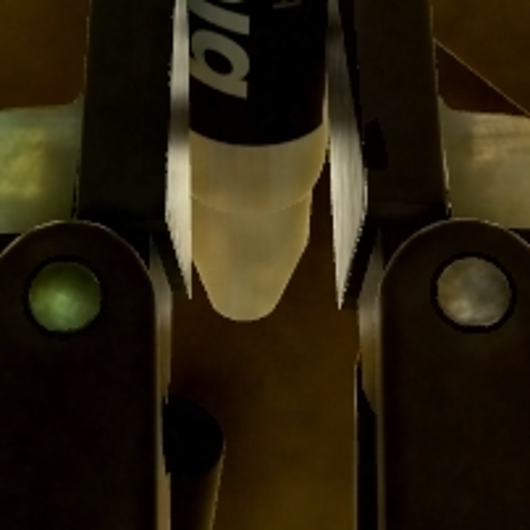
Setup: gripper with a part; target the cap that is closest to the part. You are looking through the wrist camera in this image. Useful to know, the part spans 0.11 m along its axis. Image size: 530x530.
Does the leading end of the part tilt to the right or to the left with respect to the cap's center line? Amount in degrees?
10° right
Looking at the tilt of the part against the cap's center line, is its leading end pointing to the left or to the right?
Right
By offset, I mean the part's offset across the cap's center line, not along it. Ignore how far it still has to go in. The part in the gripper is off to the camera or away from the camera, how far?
Away from the camera, 0.9 mm.
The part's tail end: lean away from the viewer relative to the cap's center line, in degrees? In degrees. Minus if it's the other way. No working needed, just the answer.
-3
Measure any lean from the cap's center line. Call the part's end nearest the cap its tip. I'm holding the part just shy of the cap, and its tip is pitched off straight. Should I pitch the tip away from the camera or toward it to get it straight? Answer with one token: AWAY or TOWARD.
TOWARD
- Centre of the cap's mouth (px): (167, 436)
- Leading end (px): (243, 297)
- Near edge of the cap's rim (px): (155, 479)
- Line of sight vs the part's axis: 48°
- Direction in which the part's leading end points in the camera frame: [-0.05, 0.82, 0.57]
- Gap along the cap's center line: 2.50 cm
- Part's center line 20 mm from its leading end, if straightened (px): (279, 163)
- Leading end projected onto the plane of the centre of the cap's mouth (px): (205, 440)
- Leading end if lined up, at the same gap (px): (202, 292)
